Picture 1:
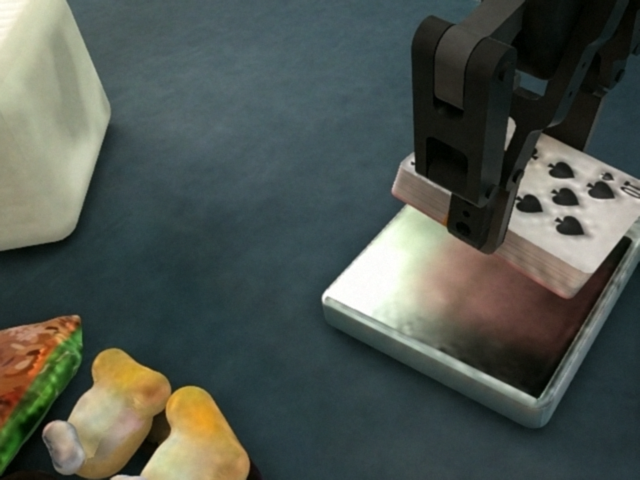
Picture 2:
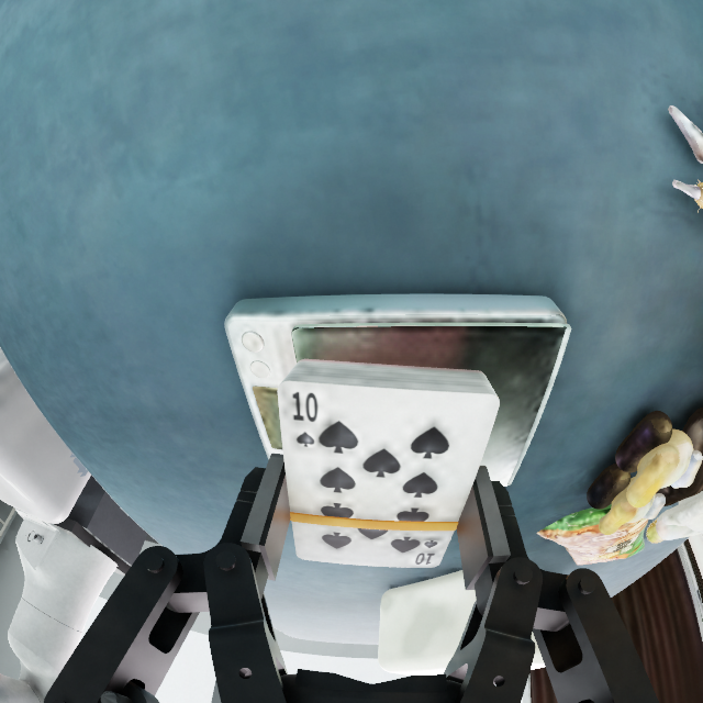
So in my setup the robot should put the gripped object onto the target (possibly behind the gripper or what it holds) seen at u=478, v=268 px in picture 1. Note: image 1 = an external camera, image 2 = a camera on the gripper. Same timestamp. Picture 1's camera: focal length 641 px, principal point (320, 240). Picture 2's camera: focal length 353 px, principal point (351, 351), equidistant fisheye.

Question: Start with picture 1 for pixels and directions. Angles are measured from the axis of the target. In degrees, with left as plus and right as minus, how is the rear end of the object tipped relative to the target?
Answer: -8°
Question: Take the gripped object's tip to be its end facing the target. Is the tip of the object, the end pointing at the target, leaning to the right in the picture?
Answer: No
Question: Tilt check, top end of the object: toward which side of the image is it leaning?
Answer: Right
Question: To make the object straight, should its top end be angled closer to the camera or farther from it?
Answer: It should be angled farther from the camera.
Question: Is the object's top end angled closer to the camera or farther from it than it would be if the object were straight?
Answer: It's angled closer to the camera.
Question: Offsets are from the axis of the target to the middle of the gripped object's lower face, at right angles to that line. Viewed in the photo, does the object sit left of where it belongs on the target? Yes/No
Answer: No
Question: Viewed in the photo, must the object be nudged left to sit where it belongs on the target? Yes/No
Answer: Yes
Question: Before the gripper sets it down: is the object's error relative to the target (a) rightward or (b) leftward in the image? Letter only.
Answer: a
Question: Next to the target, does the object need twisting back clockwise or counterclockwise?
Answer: counterclockwise
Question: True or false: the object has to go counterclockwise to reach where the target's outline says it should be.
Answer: True.
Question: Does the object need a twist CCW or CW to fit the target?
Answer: It needs a 5° twist CCW.
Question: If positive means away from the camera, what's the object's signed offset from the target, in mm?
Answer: +15.5 mm
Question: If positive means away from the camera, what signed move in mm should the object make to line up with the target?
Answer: -15.5 mm
